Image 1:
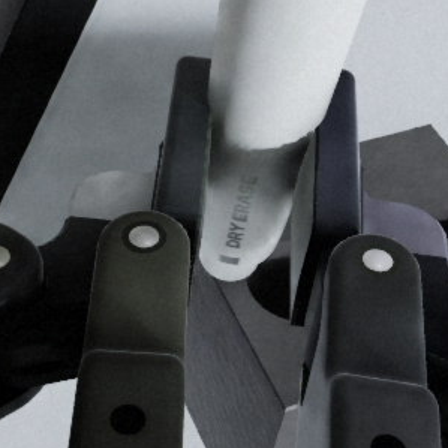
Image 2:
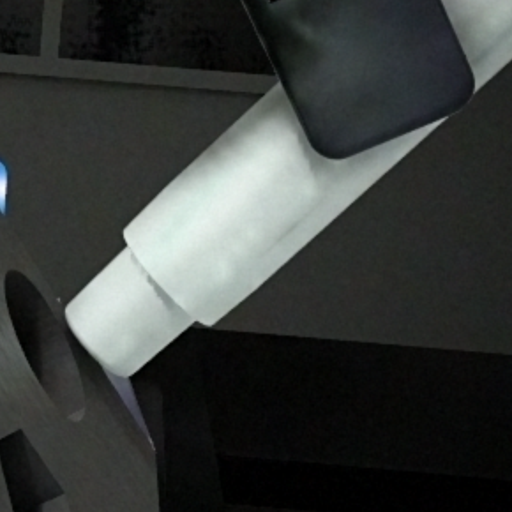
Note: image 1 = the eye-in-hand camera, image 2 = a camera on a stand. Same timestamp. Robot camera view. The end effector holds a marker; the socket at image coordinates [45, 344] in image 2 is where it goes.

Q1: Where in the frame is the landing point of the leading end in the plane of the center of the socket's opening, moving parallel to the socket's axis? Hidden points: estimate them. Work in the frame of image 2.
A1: (80, 351)
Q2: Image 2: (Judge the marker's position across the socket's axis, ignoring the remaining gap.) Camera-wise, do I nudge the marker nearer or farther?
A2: nearer
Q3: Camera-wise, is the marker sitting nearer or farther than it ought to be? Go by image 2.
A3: farther
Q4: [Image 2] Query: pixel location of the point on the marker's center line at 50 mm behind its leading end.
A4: (364, 97)
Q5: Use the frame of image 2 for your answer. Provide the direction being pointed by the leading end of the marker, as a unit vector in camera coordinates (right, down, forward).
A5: [-0.71, 0.66, 0.23]
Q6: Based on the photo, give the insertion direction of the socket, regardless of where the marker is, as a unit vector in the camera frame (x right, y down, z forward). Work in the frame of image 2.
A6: [-0.88, 0.41, 0.25]
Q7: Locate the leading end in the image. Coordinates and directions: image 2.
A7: (94, 344)
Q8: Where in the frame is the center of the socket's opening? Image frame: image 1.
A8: (296, 279)
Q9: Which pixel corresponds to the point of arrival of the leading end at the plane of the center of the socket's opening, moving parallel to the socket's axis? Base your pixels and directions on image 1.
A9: (227, 260)
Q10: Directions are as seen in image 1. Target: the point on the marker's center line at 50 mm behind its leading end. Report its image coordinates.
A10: (255, 143)
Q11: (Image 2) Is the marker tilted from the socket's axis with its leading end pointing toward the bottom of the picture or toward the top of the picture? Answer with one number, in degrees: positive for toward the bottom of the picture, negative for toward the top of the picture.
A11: 17
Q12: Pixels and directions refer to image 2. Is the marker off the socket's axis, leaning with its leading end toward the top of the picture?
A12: no
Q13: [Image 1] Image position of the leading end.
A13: (229, 253)
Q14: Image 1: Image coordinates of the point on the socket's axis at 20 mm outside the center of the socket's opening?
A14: (313, 218)
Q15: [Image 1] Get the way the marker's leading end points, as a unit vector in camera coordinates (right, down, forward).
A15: [-0.02, 0.41, 0.91]
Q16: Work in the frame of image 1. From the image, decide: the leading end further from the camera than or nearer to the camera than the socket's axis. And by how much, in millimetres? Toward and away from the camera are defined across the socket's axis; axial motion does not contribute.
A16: further, 1 mm
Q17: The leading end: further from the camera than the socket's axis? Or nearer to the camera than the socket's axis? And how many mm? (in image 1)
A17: further, 1 mm
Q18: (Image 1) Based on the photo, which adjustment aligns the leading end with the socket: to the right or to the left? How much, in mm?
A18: right, 15 mm
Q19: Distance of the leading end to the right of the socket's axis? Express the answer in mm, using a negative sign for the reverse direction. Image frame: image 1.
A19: -15
